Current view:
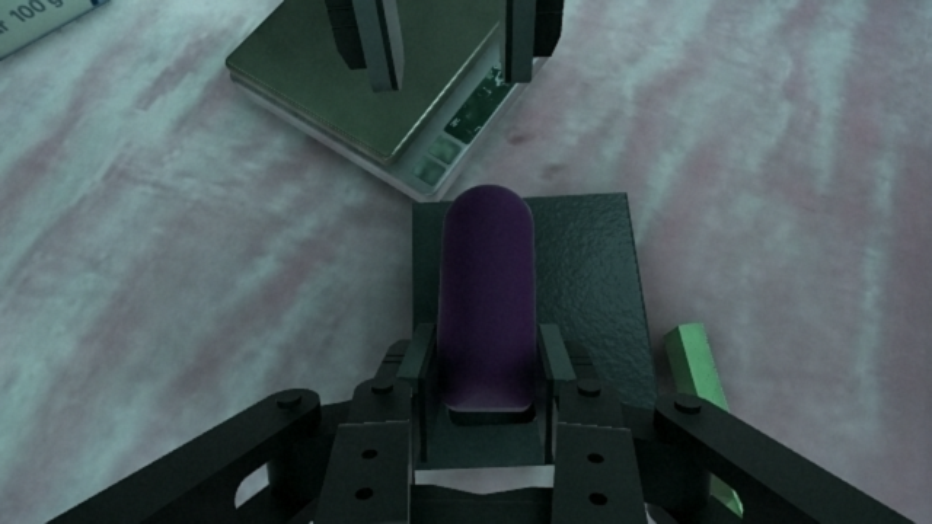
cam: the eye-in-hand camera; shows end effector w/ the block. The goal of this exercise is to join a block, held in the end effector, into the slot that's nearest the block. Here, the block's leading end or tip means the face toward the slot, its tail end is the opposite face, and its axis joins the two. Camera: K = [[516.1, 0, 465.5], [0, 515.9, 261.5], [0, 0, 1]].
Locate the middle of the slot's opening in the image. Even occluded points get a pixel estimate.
(488, 324)
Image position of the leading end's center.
(488, 311)
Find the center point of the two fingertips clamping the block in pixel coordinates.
(486, 364)
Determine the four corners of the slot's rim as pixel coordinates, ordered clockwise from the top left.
(442, 237), (525, 233), (541, 423), (446, 426)
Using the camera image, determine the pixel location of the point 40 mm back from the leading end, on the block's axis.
(486, 271)
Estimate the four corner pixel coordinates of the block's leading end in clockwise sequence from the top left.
(449, 223), (528, 223), (532, 412), (443, 411)
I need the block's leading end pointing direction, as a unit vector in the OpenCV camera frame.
[0.05, 0.35, 0.94]
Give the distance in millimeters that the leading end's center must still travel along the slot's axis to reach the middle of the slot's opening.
Unclear from nearly end-on: probably 4 to 23 mm. A look from the side would help.
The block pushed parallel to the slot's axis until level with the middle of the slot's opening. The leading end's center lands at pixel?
(488, 319)
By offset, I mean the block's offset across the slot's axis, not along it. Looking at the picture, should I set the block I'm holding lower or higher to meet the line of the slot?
lower
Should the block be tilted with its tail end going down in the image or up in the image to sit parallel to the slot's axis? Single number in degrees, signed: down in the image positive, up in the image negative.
0
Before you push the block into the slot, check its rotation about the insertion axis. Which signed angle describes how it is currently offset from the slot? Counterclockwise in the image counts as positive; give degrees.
-3°
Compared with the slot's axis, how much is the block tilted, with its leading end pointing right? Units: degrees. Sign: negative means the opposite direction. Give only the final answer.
1
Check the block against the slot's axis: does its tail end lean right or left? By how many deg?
Left, 1°
